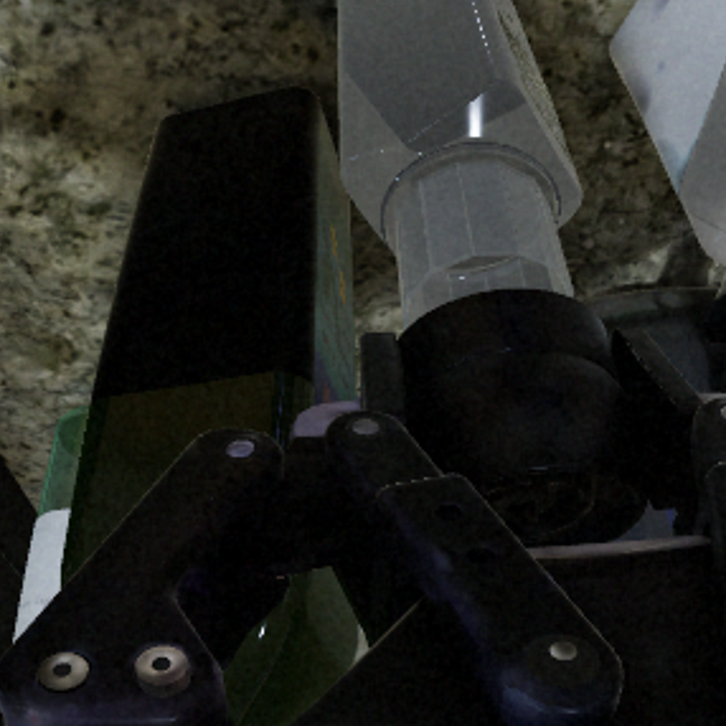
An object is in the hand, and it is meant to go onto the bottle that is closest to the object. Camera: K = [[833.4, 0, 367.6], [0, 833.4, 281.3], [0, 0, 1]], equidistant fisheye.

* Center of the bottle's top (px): (488, 312)
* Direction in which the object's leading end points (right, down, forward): [-0.04, -0.76, 0.65]

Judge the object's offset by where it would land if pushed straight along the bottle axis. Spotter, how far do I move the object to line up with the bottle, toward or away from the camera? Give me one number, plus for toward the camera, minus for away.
-8 mm

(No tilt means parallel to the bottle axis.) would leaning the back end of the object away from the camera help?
no

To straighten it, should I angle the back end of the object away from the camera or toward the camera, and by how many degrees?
Toward the camera, 3 degrees
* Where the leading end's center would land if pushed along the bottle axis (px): (485, 288)
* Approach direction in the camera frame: [-0.04, -0.72, 0.69]
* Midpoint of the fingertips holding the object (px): (502, 365)
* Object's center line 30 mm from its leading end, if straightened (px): (518, 480)
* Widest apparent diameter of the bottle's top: 171 px
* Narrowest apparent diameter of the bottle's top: 112 px
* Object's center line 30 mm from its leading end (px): (518, 484)
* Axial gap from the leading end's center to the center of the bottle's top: 2.1 cm
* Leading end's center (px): (498, 358)
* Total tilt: 3°
